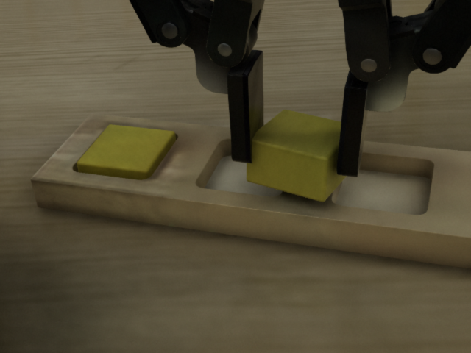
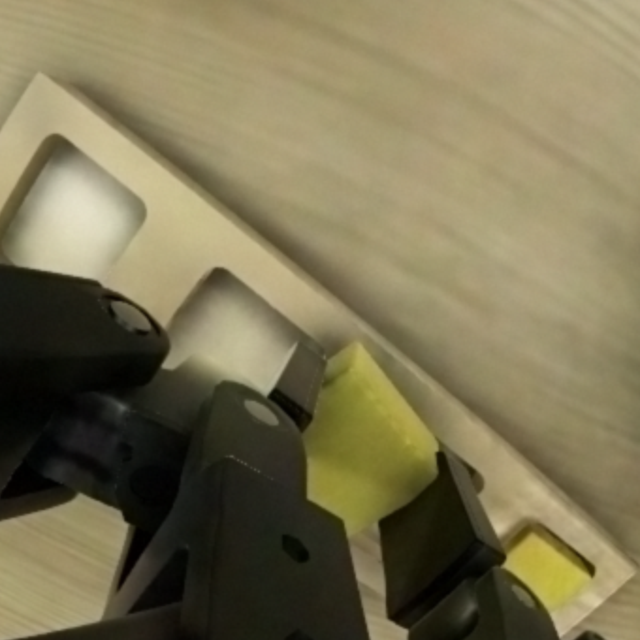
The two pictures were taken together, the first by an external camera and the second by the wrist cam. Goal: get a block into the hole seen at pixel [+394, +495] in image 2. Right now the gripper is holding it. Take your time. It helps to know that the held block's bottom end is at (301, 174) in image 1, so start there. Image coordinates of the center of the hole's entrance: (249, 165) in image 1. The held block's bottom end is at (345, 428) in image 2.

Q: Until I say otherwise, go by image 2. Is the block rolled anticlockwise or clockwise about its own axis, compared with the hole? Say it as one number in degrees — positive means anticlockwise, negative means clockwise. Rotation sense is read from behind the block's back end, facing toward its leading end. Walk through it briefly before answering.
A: Across its leading end, its midline runs from (302, 377) to (385, 475)
Matched to the hole, that would run from (292, 386) to (395, 467)
So it's rolled about 12° clockwise
So: -12
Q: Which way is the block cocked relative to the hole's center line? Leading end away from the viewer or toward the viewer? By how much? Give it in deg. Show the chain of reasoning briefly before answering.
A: Leading end at (345, 428)
10 mm back along its center line: (341, 450)
If it were straight, that would be at (345, 447)
The difference has a component of 1.8 px away from the viewer
At about 4.29 px/mm, that's 1.8 / 4.29 = 0.4 mm
Its back end leans asin(0.4 / 10) = 2° that way, so its leading end points toward the viewer
So: Toward, 2 degrees
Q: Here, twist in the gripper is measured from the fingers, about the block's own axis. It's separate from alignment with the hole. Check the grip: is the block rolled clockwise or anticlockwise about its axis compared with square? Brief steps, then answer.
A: Across its leading end, its midline runs from (302, 377) to (385, 475)
Square in the fingers, that would run from (290, 387) to (397, 466)
So it's rolled about 14° clockwise
So: Clockwise
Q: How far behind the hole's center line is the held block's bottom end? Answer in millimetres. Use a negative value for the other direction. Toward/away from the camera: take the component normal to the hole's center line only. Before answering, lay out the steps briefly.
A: Image 2: leading end at (345, 428), hole at (394, 495)
Image 1: leading end at (301, 174), hole at (249, 165)
Let g be the gap along the axis, d the offset away from image 2's camera, and s the offset to the right in image 2
s ≈ -9.7 mm
In image 2 it looks -16.9 mm out along the axis: 0.52 g + 0.85 d + 0.06 s = -16.9
In image 1 it looks -4.5 mm out along the axis: 0.84 g + 0.48 d - 0.27 s = -4.5
Solving: g = 3.8 mm, d = -21.5 mm
So: -21.5
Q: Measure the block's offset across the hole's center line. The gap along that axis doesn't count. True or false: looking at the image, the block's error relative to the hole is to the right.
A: False
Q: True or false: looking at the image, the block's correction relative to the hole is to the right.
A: True
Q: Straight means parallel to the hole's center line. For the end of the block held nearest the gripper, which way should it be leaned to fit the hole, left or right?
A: right
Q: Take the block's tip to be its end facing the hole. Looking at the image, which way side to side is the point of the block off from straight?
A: Right
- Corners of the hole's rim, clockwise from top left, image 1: (221, 137), (301, 145), (280, 197), (192, 186)
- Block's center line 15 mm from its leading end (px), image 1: (303, 137)
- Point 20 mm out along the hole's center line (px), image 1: (246, 120)
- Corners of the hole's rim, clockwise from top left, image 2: (393, 403), (491, 482), (394, 572), (295, 507)
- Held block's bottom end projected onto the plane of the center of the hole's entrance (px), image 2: (345, 421)
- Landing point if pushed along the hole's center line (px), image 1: (301, 183)
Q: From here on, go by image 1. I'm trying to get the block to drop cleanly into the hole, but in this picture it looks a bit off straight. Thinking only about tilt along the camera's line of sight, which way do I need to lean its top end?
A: Toward the camera
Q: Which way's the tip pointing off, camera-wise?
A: Toward the camera.
